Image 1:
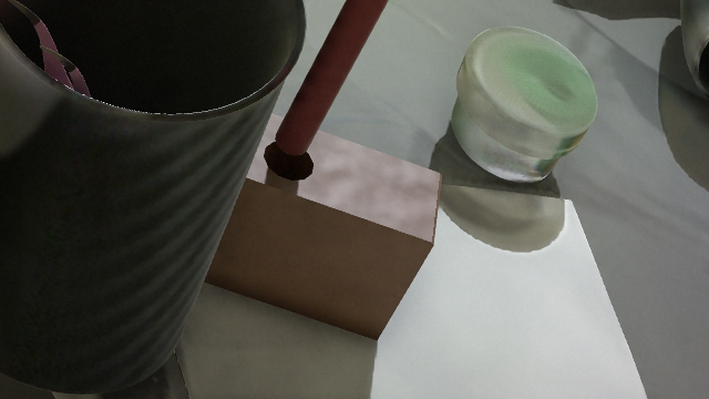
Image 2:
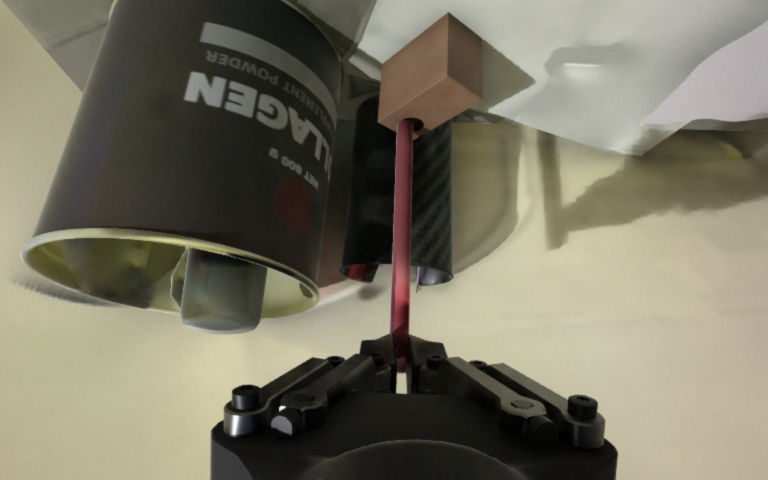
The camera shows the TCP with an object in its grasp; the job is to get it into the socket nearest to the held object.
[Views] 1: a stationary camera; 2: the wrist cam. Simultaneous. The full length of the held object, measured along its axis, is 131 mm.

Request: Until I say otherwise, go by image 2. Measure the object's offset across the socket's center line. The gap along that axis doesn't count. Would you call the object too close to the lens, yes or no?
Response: Yes
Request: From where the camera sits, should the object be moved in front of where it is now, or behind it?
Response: behind
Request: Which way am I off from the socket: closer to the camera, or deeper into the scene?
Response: Closer to the camera.
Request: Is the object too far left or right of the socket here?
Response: left
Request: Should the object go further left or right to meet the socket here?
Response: right
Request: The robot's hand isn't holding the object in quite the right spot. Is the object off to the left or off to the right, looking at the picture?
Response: It's off to the left.
